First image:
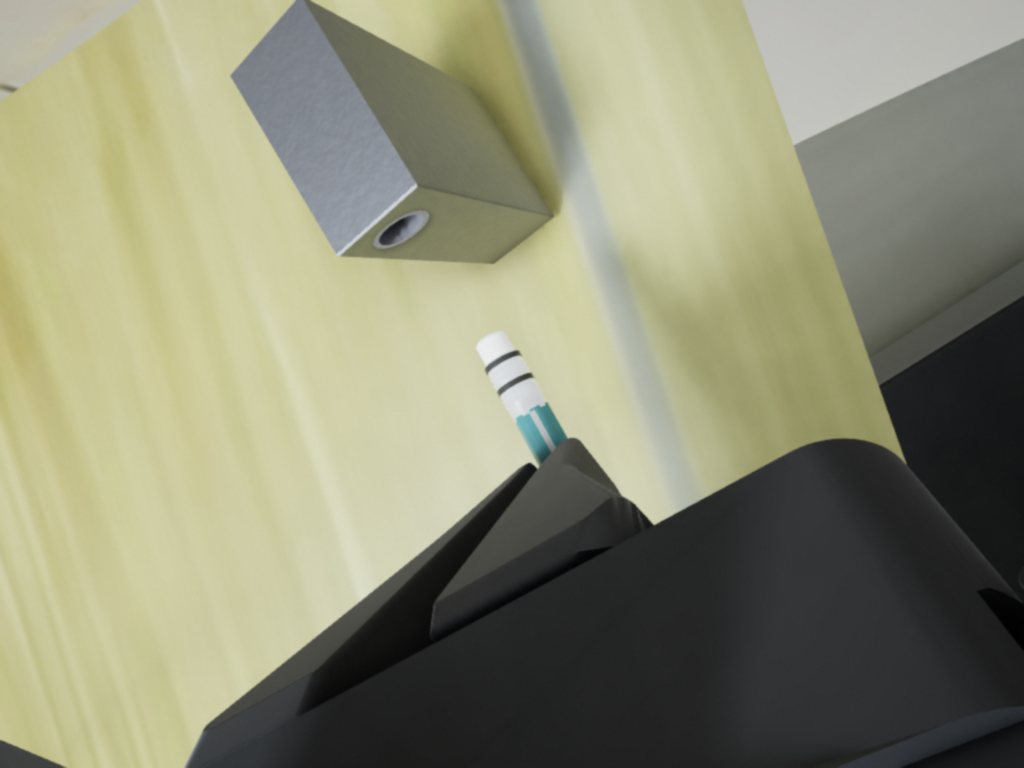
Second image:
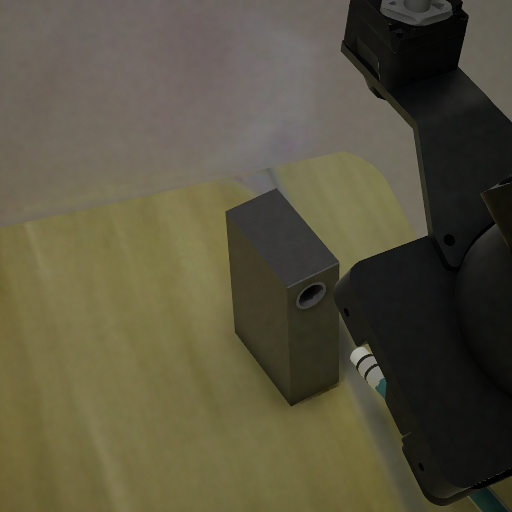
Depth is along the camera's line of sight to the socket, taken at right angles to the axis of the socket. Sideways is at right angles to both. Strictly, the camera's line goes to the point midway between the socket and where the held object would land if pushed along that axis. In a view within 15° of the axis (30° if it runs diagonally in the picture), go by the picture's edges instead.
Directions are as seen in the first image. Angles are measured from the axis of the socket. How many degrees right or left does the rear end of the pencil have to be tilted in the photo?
2° right.
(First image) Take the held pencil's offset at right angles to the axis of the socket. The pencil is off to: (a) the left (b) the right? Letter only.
b
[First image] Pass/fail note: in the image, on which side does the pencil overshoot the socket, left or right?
Right
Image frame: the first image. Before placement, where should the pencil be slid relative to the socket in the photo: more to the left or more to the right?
It should be slid more to the left.
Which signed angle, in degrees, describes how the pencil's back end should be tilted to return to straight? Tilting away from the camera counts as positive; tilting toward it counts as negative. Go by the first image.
+4°
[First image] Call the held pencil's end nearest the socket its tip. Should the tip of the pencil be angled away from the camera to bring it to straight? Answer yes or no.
no
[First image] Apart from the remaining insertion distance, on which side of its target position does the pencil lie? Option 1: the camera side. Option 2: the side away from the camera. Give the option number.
2
